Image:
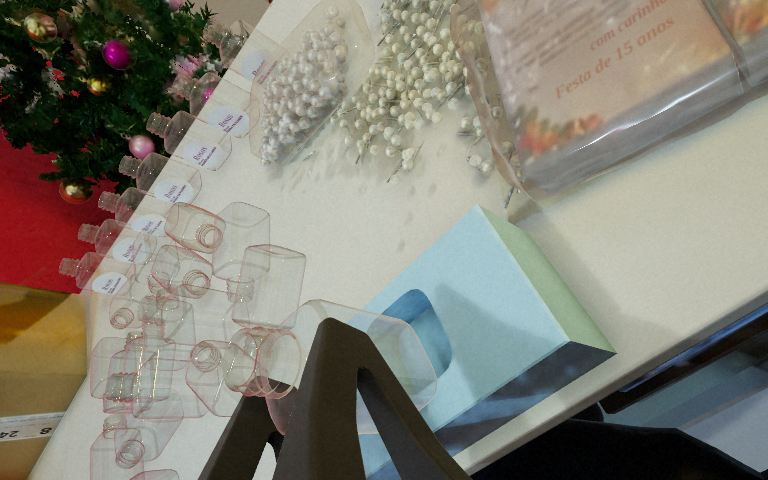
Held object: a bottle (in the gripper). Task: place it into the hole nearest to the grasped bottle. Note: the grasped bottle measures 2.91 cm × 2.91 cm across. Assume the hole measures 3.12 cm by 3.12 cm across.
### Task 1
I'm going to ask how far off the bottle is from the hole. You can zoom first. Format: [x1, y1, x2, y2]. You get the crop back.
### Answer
[170, 130, 520, 480]
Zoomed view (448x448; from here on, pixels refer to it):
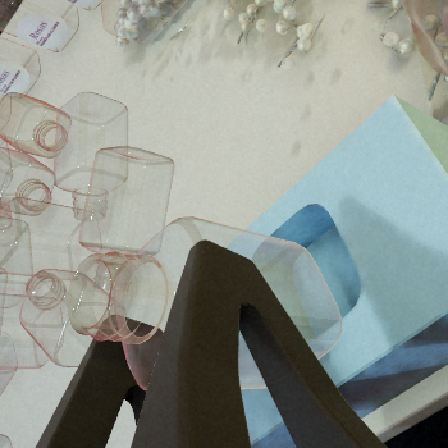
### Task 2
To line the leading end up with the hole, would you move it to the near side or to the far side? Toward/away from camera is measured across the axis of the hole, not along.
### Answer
Near side
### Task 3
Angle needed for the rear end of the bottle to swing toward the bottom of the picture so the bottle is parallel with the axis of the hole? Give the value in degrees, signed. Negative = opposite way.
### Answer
1
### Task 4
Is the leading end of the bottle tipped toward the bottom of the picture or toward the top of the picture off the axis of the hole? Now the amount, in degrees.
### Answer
Down, 1°
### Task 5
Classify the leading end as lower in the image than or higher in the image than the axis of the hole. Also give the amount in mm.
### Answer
Lower, 10 mm
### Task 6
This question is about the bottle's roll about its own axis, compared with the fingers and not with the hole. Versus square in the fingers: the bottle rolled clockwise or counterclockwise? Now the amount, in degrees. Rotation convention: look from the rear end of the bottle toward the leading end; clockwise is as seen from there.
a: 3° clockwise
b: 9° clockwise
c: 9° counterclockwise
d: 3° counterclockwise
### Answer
d
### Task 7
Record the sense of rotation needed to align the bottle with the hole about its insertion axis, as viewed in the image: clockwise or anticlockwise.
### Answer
clockwise
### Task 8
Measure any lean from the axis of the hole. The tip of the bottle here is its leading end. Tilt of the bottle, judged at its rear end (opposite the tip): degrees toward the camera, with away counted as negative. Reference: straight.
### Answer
4°
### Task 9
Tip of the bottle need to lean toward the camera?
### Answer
Yes
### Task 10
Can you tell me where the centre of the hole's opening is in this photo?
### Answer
[300, 275]
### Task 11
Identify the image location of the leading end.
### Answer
[289, 314]
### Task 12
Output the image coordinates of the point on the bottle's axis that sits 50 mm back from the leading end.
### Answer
[130, 297]
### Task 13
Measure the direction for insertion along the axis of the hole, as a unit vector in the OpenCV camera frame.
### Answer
[0.68, 0.26, 0.69]
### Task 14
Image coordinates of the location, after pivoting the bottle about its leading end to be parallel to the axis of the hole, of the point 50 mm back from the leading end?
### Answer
[119, 299]
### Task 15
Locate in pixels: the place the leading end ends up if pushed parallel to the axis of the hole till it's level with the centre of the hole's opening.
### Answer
[293, 314]
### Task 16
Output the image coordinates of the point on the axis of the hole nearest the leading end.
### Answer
[297, 275]
